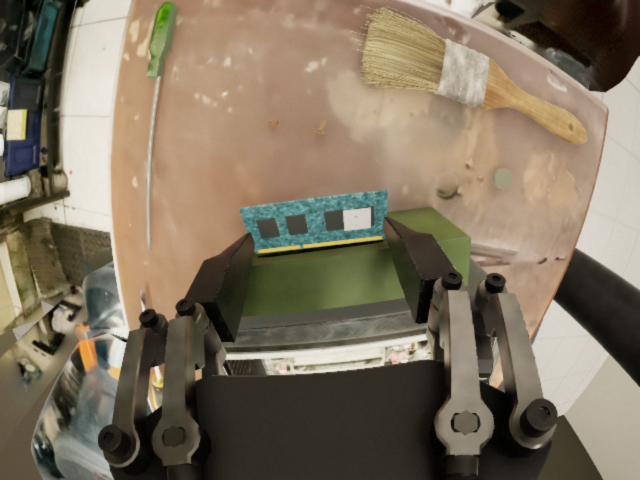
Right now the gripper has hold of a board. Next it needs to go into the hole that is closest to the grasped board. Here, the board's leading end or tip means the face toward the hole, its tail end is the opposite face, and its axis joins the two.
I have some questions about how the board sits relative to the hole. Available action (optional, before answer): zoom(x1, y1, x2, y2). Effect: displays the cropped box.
zoom(200, 110, 470, 380)
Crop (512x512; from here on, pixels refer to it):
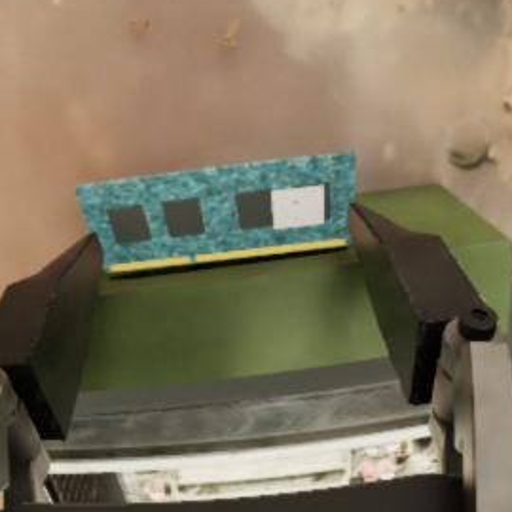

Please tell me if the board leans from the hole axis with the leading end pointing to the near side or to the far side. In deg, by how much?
23 deg to the far side

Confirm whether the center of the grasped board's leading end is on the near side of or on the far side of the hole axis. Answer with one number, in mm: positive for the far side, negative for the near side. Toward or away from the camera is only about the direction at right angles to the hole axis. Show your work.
Leading end at [227, 258], hole at [231, 263]
Gap along the axis ≈ 1.7 mm
Pushed straight in, it lands at [228, 263]
Its miss has a component of 0.4 px to the near side
Scale that way ≈ 1.43 px/mm
Offset = 0.4 / 1.43 = 0.3 mm
=> -0.3
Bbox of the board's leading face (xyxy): [106, 242, 351, 273]
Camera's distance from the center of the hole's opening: 14.9 cm
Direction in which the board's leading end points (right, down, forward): [0.12, 0.71, 0.69]
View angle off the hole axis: 67 deg
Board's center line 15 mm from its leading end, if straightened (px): [219, 205]
